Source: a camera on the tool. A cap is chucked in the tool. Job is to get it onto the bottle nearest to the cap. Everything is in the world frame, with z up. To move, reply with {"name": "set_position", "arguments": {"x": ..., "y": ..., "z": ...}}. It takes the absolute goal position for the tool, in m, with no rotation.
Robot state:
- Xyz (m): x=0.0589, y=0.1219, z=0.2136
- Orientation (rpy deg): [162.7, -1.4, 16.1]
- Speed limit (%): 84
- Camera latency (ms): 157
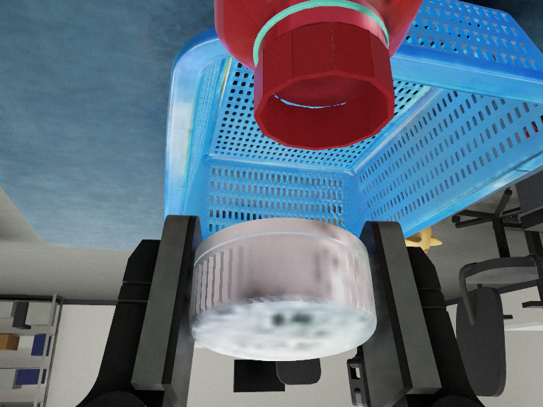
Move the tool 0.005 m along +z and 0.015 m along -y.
{"name": "set_position", "arguments": {"x": 0.0589, "y": 0.1069, "z": 0.2186}}
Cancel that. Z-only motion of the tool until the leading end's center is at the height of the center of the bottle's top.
{"name": "set_position", "arguments": {"x": 0.0589, "y": 0.1219, "z": 0.1786}}
